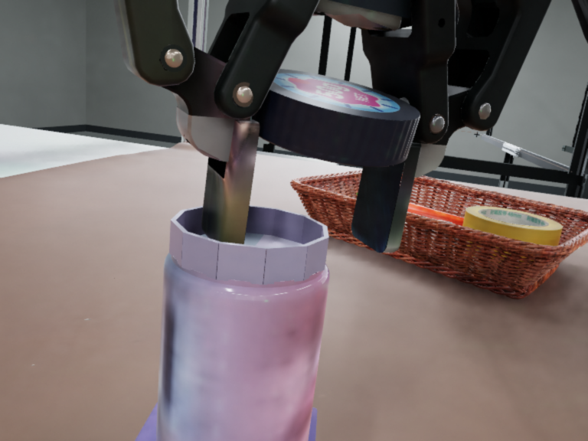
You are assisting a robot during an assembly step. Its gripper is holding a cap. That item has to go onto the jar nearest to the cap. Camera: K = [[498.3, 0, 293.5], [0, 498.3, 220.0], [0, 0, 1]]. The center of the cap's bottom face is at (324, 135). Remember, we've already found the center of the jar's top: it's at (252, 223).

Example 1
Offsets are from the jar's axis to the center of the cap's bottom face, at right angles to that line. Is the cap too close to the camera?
No.
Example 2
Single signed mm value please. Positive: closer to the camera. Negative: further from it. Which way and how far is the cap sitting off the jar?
-16
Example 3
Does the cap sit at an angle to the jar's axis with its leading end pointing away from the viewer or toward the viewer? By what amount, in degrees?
away, 11 deg
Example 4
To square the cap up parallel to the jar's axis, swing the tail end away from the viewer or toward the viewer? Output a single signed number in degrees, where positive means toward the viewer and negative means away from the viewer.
-11
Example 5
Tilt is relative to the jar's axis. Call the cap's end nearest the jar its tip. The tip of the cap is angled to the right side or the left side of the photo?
It is angled to the left side.
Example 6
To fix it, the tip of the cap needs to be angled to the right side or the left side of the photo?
It needs to be angled to the right side.
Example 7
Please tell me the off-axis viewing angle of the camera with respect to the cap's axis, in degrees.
75 deg
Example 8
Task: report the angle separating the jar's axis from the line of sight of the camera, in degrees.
75 deg
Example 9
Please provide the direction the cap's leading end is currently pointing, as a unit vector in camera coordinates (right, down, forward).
[-0.21, 0.88, 0.43]
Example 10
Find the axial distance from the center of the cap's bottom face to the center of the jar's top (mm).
26 mm
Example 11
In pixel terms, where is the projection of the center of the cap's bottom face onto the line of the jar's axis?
(260, 132)
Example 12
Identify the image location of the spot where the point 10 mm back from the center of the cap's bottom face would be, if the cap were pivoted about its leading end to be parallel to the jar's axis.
(328, 101)
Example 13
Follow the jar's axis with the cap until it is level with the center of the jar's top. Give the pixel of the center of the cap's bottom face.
(314, 216)
